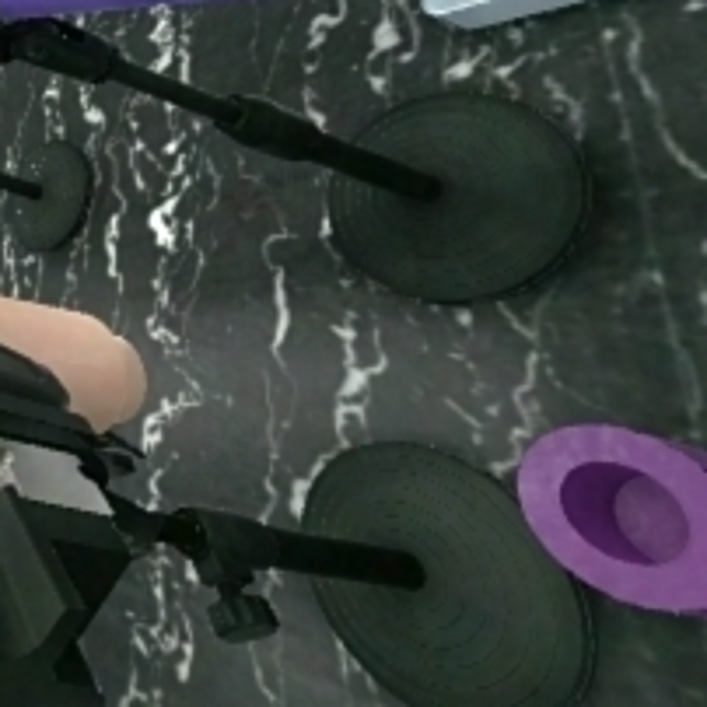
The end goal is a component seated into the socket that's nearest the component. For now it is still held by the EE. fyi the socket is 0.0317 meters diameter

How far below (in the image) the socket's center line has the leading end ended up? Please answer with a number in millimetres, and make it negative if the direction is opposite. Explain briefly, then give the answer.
Leading end at (112, 378), socket at (620, 511)
Gap along the axis ≈ 221.8 mm
Pushed straight in, it lands at (618, 496)
Its miss has a component of 14.6 px up in the image
Scale that way ≈ 3.14 px/mm
Offset = 14.6 / 3.14 = 4.6 mm
Answer: -4.6
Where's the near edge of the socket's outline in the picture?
(689, 527)
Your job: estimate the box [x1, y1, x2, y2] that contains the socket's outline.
[559, 461, 689, 565]
